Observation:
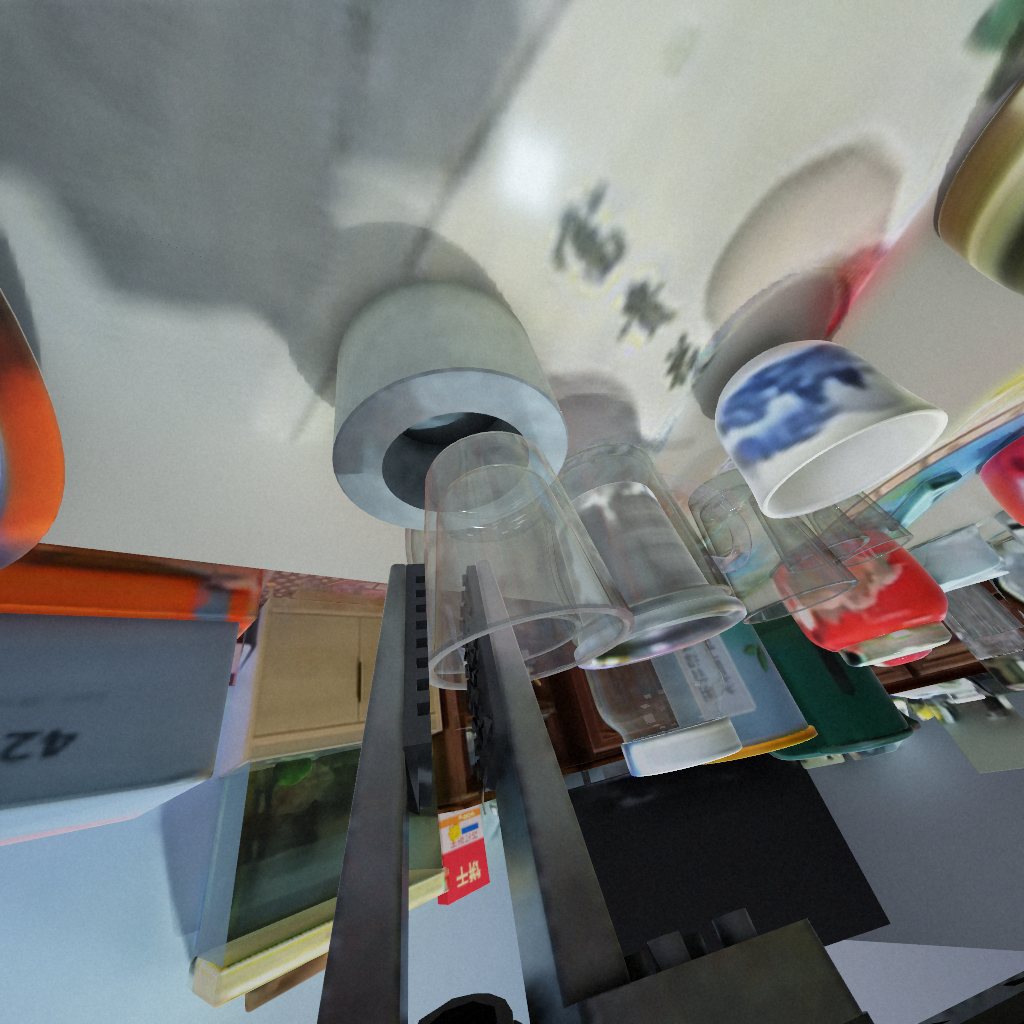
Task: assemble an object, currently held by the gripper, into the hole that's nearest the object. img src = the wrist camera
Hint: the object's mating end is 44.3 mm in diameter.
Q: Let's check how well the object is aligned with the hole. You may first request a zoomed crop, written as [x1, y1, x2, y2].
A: [290, 340, 680, 730]
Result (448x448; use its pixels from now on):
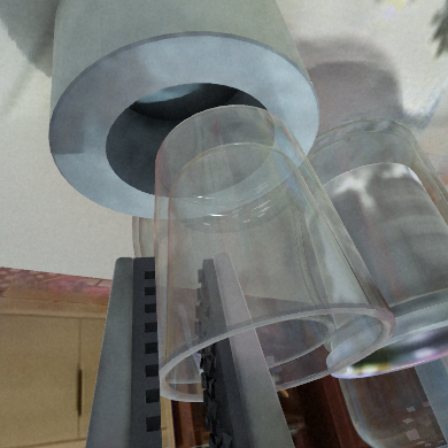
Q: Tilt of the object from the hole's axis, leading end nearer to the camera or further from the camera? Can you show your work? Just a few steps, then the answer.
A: If it were straight, the object would be seen about 51° from end-on
It's seen about 48° from end-on
Its back end leans 51 - 48 = 3° nearer to the camera, so its leading end points further from the camera
=> Further
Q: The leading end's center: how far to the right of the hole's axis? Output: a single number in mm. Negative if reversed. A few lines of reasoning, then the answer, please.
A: Leading end at x=226, y=157, hole at x=193, y=149
Gap along the axis ≈ 3.1 mm
Pushed straight in, it lands at x=224, y=148
Its miss has a component of 30.0 px to the right
Scale that way ≈ 3.68 px/mm
Offset = 30.0 / 3.68 = 8.2 mm
=> 8.2
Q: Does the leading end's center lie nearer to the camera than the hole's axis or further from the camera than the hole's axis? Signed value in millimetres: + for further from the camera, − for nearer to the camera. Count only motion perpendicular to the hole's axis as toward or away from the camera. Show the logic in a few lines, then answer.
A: Leading end at x=226, y=157, hole at x=193, y=149
Gap along the axis ≈ 3.1 mm
Pushed straight in, it lands at x=224, y=148
Its miss has a component of 6.0 px further from the camera
Scale that way ≈ 2.4 px/mm
Offset = 6.0 / 2.4 = 2.5 mm
=> 2.5
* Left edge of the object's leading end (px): x=157, y=171
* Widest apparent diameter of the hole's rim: 170 px
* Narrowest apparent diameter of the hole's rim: 113 px
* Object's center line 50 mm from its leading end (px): x=270, y=335
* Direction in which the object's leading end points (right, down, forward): [-0.22, -0.78, 0.59]
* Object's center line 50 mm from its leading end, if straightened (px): x=270, y=339
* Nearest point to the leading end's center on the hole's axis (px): x=195, y=157
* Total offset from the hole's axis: 8.5 mm
